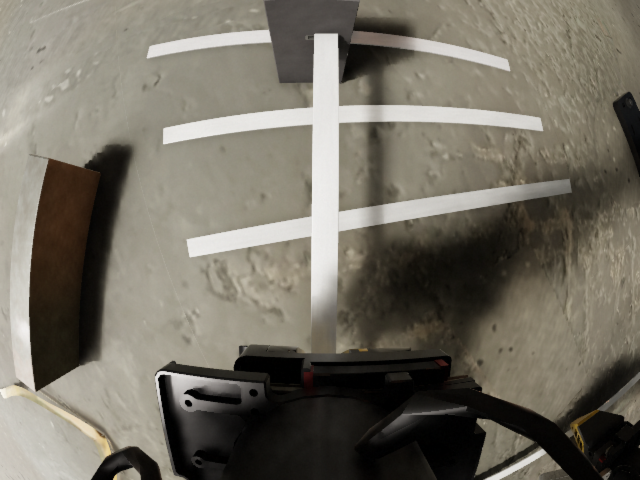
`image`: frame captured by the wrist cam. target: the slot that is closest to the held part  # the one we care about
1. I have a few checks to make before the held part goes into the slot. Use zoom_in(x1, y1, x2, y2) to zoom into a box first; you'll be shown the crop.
zoom_in(280, 0, 380, 100)
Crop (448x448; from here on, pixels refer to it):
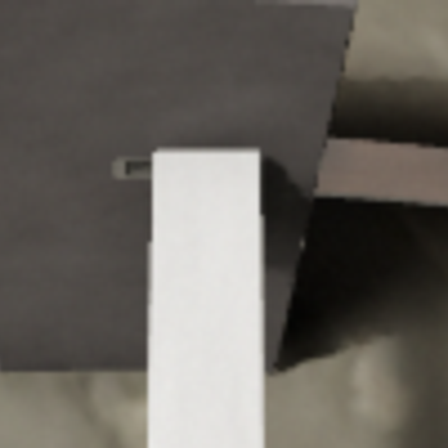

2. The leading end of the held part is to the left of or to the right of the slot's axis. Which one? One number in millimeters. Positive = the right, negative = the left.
2.8

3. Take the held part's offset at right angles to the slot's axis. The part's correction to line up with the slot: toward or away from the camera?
Away

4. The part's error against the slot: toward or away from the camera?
Toward

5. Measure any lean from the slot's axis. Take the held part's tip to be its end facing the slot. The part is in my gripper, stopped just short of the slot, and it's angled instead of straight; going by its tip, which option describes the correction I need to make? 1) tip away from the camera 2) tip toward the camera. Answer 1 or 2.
1

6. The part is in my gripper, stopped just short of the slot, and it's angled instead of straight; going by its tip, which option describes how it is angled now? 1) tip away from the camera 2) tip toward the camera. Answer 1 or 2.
2

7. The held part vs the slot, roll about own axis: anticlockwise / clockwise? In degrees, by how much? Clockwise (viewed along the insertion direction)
Anticlockwise, 4°

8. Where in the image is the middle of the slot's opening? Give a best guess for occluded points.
[186, 170]

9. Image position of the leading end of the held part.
[206, 154]

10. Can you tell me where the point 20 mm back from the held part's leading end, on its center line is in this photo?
[206, 275]

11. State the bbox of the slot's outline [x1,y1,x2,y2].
[126, 160, 247, 180]

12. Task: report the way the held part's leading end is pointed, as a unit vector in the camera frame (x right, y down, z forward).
[0.01, -1.00, -0.08]

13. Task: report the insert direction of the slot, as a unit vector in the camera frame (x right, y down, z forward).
[0.00, -1.00, -0.02]

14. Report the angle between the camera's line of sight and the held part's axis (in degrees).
55°

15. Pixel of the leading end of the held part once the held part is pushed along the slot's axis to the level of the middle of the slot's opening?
[206, 151]
